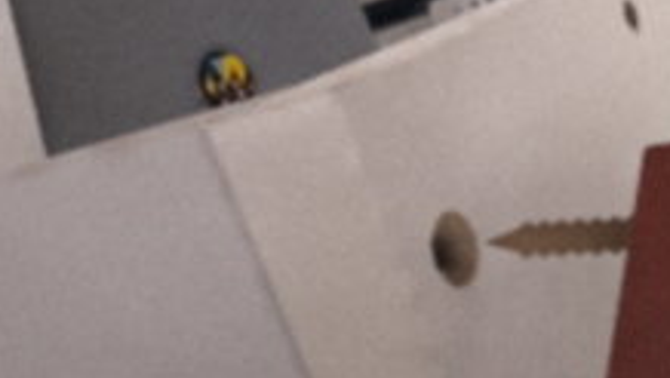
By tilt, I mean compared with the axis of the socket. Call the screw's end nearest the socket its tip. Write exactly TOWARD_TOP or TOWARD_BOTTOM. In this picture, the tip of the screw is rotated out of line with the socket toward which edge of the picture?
TOWARD_TOP

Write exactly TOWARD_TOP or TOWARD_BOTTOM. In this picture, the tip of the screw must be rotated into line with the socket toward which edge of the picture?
TOWARD_BOTTOM

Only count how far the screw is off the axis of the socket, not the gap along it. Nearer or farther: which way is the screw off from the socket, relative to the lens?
Nearer
